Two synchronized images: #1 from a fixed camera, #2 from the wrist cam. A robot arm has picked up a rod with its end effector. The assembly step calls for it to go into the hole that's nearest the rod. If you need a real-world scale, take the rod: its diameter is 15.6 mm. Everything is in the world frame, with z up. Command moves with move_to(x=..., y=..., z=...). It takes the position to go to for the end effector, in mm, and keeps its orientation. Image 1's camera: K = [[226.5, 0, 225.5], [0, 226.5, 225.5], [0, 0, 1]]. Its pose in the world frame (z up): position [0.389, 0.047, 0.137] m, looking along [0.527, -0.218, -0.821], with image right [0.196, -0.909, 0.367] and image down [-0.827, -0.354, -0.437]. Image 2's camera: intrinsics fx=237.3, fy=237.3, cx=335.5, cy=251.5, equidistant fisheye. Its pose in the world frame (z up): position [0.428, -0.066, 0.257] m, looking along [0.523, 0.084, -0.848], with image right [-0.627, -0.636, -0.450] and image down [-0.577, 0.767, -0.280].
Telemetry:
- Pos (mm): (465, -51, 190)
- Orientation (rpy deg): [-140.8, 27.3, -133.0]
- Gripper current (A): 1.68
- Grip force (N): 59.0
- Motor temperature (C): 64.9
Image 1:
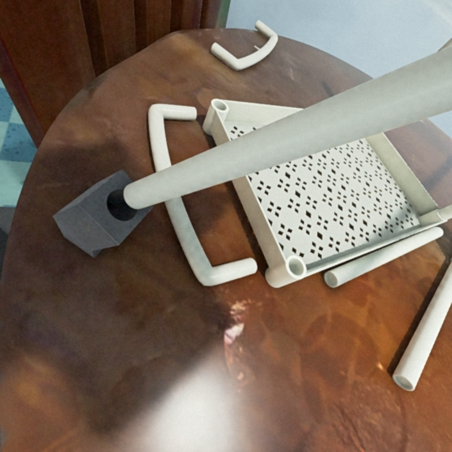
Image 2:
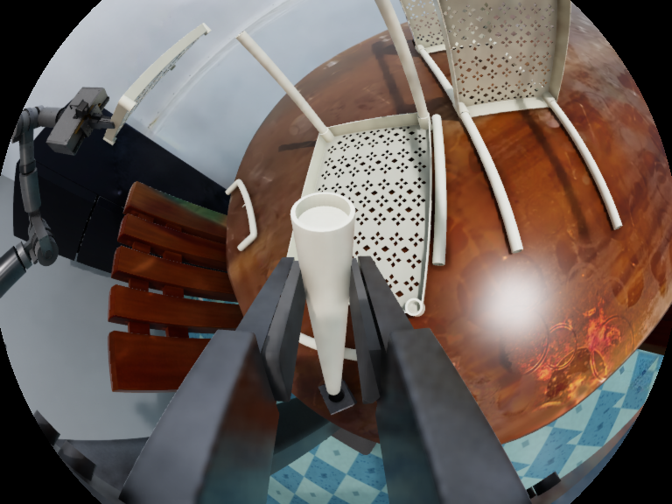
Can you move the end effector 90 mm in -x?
move_to(x=375, y=-51, z=190)
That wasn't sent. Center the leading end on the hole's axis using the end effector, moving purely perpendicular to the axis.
move_to(x=458, y=-49, z=191)
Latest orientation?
[-140.8, 27.3, -133.0]
